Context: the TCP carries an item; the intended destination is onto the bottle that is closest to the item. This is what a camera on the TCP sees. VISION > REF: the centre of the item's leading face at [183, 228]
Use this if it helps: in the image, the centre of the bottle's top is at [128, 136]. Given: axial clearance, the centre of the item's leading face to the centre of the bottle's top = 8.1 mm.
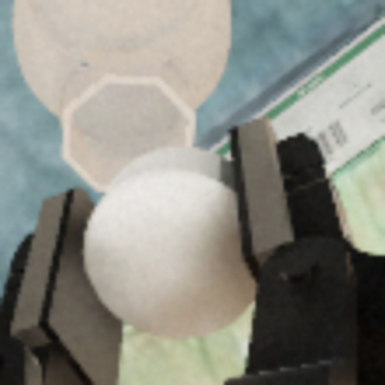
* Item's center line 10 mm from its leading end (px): [176, 250]
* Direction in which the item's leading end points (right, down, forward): [0.22, -0.25, 0.94]
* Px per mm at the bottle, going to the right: 5.6
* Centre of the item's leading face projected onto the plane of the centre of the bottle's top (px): [179, 205]
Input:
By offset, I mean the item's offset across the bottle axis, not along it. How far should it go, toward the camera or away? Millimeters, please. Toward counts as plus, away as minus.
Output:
+15.4 mm
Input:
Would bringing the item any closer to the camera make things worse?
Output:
No
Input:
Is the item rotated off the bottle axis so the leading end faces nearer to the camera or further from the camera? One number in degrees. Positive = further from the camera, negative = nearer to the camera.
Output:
12
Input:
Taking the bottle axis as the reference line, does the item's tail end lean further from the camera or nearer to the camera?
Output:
Nearer
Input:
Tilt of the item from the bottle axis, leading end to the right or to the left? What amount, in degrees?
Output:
Right, 10°
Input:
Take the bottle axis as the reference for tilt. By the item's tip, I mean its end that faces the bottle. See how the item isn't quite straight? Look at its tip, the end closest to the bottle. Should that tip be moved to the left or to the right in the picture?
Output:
Left
